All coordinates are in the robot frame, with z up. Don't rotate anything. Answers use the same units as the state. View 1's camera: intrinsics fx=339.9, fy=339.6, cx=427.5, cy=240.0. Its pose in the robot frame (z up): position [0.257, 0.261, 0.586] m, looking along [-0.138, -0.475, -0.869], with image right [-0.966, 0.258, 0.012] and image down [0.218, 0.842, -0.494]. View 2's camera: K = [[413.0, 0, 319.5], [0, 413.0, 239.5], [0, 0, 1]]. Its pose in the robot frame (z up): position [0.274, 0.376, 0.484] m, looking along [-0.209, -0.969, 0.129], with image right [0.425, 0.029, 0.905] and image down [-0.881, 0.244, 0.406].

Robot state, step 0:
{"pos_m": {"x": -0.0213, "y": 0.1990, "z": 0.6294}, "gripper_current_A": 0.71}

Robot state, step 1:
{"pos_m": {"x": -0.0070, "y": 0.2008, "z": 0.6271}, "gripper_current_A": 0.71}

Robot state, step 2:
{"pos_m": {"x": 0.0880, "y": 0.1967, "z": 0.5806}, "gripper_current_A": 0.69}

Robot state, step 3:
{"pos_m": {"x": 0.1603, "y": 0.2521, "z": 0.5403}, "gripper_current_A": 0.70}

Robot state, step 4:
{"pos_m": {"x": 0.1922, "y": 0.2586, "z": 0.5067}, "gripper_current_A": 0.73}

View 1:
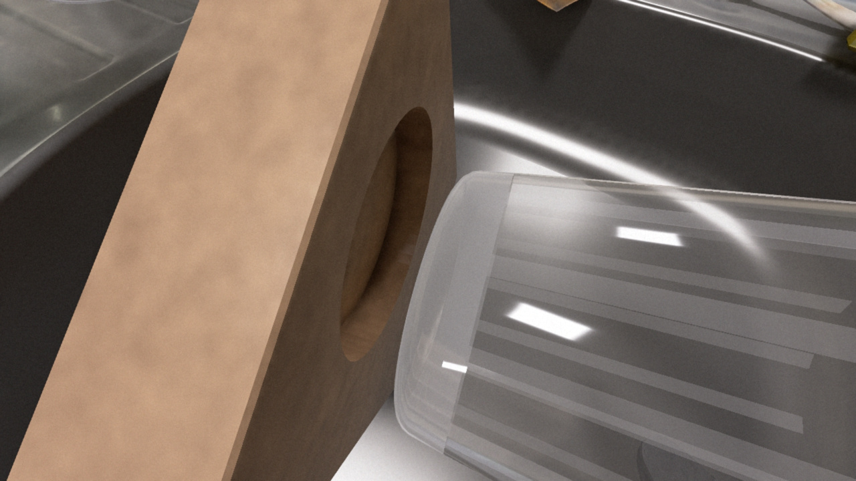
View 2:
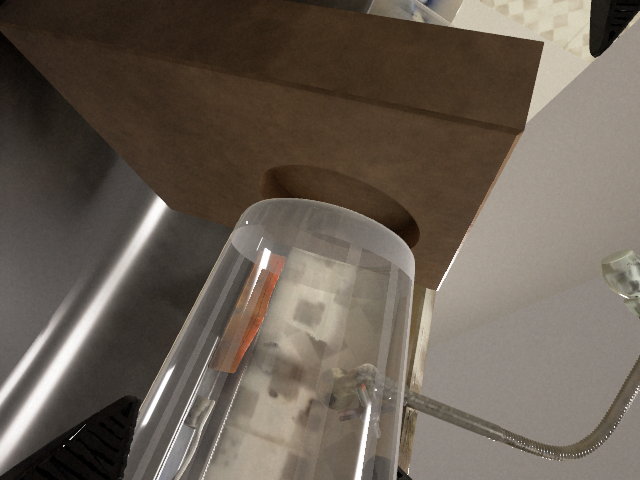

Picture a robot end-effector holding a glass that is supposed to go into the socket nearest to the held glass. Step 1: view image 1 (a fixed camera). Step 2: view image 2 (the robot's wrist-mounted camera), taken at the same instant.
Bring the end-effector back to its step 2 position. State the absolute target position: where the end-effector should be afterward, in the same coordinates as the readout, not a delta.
{"x": 0.0880, "y": 0.1967, "z": 0.5806}
